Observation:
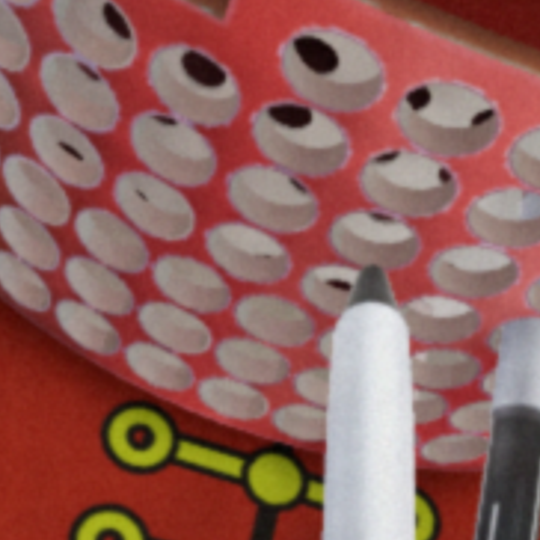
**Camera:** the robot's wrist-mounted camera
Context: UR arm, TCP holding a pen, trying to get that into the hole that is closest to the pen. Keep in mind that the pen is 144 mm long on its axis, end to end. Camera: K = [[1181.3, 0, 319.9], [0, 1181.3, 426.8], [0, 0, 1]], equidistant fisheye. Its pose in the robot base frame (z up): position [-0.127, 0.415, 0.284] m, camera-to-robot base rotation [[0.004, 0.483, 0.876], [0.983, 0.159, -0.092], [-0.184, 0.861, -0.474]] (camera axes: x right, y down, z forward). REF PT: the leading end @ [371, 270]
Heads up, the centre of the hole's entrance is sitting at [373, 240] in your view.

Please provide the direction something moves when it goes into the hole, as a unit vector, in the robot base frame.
[0.00, 0.00, -1.00]

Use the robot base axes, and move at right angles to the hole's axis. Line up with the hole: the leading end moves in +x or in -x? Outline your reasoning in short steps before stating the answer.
Move right ≈ -0.6 mm, along [0.09, 1.00, 0.00]
Move away from the camera ≈ 3.2 mm, along [1.00, -0.09, 0.00]
x: -0.6 × 0.09 + 3.2 × 1.0 = 3.1 mm
So: +x

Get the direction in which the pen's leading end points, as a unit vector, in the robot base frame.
[0.23, -0.14, -0.96]

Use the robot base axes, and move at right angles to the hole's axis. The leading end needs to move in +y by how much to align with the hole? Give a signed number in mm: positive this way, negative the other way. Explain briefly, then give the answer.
Move right ≈ -0.6 mm, along [0.09, 1.00, 0.00]
Move away from the camera ≈ 3.2 mm, along [1.00, -0.09, 0.00]
y: -0.6 × 1.0 + 3.2 × -0.09 = -0.9 mm
So: -0.9

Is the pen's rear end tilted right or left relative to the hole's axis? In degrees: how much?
Right, 7 degrees

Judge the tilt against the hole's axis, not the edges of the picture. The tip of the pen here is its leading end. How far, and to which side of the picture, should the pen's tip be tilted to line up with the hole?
7° to the right

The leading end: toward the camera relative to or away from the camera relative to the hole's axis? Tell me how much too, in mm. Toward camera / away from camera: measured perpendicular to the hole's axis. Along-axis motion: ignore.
Toward, 3.2 mm

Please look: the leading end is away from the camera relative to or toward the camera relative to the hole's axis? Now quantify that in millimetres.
Toward, 3.2 mm

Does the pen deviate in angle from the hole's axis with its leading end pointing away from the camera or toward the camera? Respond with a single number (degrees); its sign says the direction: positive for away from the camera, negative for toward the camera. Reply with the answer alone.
14

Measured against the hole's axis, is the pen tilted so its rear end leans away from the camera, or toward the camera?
Toward

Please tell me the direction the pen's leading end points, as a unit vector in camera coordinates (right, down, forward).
[0.04, -0.74, 0.67]

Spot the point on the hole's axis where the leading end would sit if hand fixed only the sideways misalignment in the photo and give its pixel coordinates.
[365, 282]

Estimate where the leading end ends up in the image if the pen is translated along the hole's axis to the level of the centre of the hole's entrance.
[380, 228]
